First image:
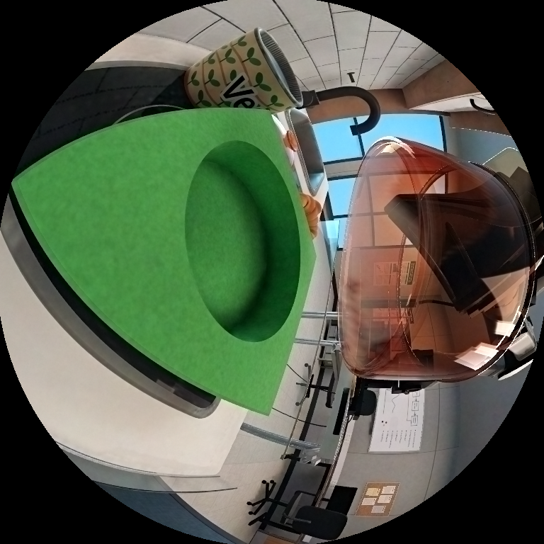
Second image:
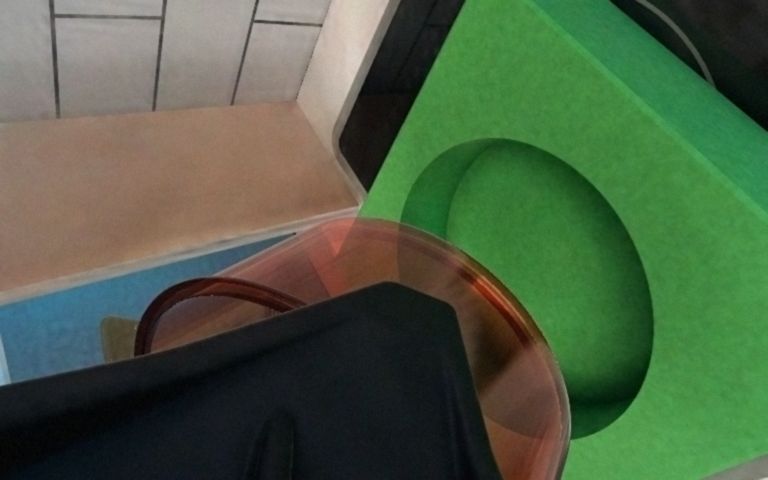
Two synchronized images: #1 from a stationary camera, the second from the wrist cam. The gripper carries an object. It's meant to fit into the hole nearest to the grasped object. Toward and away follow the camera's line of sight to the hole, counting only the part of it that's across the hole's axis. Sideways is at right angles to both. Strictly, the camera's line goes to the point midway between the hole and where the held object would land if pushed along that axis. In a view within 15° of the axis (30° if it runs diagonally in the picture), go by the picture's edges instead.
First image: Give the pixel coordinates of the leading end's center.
(360, 254)

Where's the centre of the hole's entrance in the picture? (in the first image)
(267, 238)

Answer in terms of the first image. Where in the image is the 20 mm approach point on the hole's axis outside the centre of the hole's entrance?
(315, 232)

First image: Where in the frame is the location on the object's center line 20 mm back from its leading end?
(408, 262)

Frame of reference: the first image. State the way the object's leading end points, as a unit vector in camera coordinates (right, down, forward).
[-0.98, -0.13, 0.18]

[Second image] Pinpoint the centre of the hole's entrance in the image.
(497, 292)

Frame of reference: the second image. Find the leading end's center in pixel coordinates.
(399, 371)

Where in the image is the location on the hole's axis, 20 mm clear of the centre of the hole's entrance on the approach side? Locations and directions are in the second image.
(445, 315)

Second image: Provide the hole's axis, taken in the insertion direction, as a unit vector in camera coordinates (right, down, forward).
[0.77, -0.22, 0.60]

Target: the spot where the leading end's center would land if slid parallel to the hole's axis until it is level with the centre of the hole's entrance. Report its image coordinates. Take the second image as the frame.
(497, 322)

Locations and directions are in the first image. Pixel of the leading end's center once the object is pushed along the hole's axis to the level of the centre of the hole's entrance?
(267, 259)

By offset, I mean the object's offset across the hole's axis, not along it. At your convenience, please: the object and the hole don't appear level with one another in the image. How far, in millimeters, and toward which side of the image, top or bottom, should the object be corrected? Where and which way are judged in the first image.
Toward the top, 8.7 mm

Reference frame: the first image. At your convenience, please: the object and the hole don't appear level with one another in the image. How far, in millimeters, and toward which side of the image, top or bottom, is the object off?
Toward the bottom, 8.7 mm

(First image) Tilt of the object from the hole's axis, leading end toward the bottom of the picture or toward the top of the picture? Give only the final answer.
Up

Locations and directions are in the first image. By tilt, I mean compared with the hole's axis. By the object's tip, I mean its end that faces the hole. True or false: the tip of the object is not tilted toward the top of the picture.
False

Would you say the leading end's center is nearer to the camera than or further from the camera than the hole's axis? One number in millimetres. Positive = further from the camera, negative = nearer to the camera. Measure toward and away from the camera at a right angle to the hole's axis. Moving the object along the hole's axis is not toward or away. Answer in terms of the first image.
-2.2

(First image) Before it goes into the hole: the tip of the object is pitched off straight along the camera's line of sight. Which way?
Toward the lens

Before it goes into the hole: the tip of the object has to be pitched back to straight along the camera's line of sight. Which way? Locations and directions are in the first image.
Away from the lens
